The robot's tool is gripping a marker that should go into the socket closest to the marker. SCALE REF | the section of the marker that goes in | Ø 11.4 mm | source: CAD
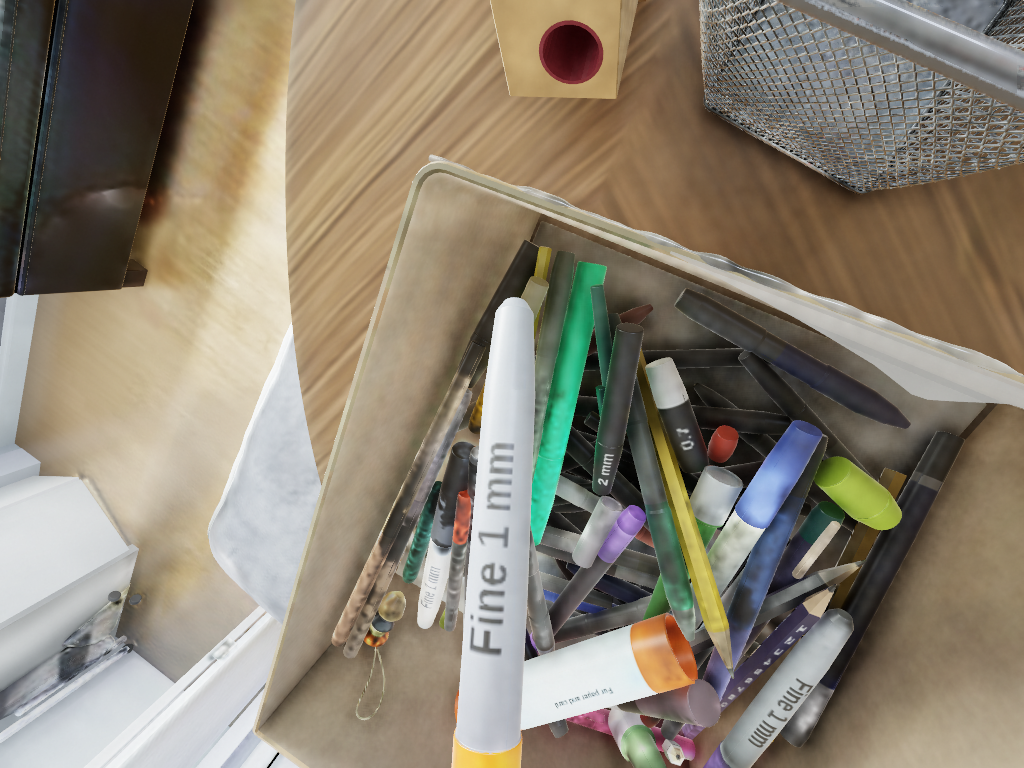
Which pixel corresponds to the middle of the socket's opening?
[570, 54]
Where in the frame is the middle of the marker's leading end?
[515, 301]
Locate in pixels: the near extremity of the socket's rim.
[577, 25]
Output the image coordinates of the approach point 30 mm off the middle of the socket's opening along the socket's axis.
[548, 141]
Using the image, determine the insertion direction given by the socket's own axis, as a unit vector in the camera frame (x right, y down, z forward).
[0.23, -0.95, 0.22]
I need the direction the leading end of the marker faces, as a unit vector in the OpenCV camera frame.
[0.06, -0.97, 0.23]
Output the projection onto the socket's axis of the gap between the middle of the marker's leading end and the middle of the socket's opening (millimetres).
79.9 mm
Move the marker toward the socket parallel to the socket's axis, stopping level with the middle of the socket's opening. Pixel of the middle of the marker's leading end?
[583, 31]
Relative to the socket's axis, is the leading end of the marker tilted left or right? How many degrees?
left, 10°
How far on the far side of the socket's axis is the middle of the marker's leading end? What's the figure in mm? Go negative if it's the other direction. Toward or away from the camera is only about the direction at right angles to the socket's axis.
-7.1
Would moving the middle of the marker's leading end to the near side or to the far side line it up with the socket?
far side
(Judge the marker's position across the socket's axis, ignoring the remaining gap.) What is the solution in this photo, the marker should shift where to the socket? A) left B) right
A
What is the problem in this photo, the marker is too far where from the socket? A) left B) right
B
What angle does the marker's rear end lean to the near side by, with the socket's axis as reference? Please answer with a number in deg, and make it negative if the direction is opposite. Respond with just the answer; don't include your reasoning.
1
